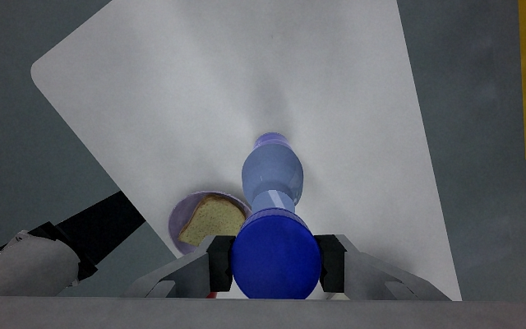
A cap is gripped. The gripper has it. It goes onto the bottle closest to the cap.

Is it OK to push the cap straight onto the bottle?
No. Swing the cap's tail end 23 deg away from the viewer, pivoting on its leading end. Move the cap 0.59 cm away from the viewer. Then push it straight on.
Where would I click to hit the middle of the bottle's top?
(273, 209)
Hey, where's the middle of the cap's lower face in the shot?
(274, 245)
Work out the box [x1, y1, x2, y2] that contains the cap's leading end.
[237, 207, 312, 284]
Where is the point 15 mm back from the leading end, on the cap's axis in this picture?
(274, 258)
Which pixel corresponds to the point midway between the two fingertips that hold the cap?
(274, 246)
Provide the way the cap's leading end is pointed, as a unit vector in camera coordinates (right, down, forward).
[0.05, 0.08, 1.00]
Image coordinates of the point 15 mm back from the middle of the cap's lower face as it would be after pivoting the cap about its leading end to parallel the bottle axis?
(275, 270)
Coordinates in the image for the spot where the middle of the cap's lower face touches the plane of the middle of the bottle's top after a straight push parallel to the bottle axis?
(272, 203)
